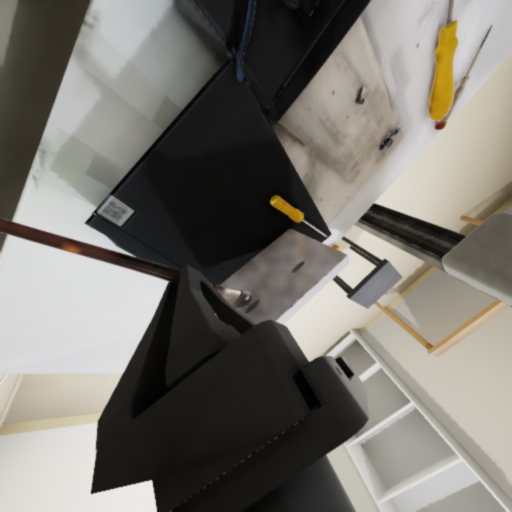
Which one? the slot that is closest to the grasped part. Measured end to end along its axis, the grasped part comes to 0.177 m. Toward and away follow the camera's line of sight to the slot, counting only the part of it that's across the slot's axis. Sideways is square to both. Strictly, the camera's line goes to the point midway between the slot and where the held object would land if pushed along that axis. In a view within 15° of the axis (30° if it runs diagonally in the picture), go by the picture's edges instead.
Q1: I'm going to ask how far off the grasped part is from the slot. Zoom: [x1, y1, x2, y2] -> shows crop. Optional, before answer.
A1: [200, 230, 300, 330]
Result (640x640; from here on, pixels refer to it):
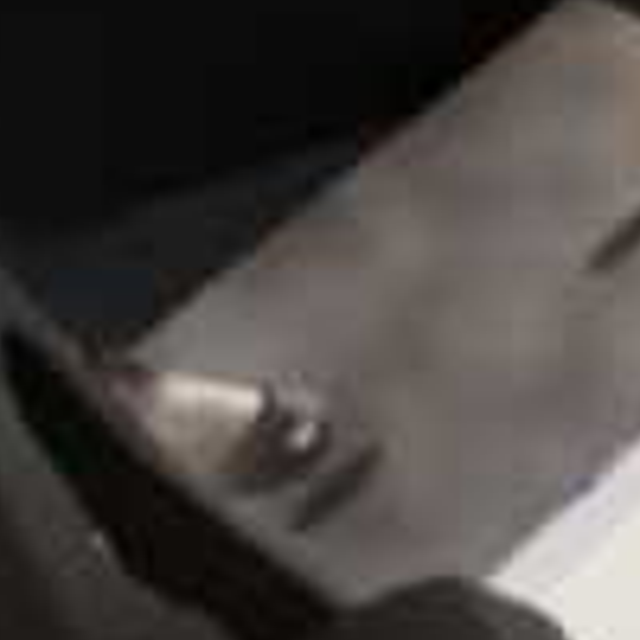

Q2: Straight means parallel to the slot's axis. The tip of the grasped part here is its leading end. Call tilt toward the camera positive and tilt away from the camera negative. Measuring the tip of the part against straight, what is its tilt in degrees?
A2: -15°

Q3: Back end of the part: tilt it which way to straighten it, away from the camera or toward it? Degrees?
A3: Away from the camera, 15°

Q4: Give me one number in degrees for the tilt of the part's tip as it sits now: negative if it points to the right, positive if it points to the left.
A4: -15°

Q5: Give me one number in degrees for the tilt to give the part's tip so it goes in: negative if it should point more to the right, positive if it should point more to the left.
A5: +15°

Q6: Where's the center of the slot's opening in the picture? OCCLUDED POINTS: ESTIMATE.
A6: (337, 489)

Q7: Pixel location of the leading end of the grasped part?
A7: (320, 463)

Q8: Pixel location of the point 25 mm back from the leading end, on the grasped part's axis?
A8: (246, 439)

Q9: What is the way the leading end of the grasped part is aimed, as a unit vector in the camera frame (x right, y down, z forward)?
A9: [0.43, 0.37, 0.82]

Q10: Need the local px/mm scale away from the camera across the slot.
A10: 4.5

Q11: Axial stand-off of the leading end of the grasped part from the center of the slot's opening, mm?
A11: 10.8 mm

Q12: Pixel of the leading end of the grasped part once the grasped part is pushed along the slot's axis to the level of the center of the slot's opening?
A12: (345, 494)
